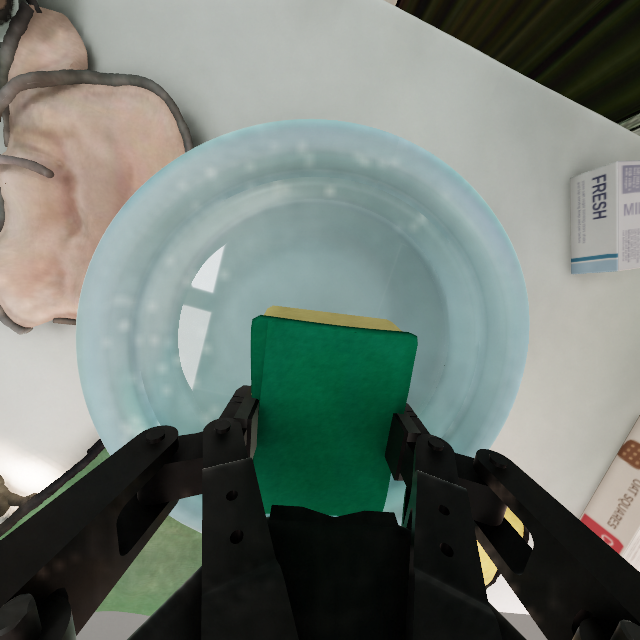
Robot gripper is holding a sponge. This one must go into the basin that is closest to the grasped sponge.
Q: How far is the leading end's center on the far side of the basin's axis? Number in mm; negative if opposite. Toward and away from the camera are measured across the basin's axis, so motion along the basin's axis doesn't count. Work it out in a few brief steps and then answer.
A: Leading end at [321, 394], basin at [320, 360]
Gap along the axis ≈ 25.0 mm
Pushed straight in, it lands at [317, 375]
Its miss has a component of 13.9 px further from the camera
Scale that way ≈ 1.44 px/mm
Offset = 13.9 / 1.44 = 9.7 mm
Answer: +9.7
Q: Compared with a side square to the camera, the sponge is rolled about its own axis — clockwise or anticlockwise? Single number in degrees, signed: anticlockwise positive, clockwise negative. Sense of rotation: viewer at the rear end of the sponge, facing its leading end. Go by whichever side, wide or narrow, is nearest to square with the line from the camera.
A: -7
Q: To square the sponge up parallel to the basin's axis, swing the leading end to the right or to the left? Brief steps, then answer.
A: Leading end at [321, 394]
30 mm back along its center line: [322, 432]
If it were straight, that would be at [329, 428]
The difference has a component of 7.9 px to the left
At about 2.3 px/mm, that's 7.9 / 2.3 = 3.4 mm
Its rear end leans asin(3.4 / 30) = 7° that way, so its leading end points to the right
Answer: Left
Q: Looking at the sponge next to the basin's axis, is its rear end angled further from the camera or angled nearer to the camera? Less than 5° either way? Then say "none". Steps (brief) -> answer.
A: Leading end at [321, 394]
30 mm back along its center line: [322, 432]
If it were straight, that would be at [329, 428]
The difference has a component of 2.0 px further from the camera
At about 2.02 px/mm, that's 2.0 / 2.02 = 1.0 mm
Its rear end leans asin(1.0 / 30) = 2° that way, so its leading end points nearer to the camera
Answer: none
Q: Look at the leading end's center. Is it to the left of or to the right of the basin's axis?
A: Left
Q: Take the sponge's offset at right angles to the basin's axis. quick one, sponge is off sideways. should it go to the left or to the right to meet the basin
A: to the right
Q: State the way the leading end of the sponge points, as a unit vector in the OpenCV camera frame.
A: [-0.01, -0.26, 0.97]
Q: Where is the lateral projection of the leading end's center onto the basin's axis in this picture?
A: [325, 376]
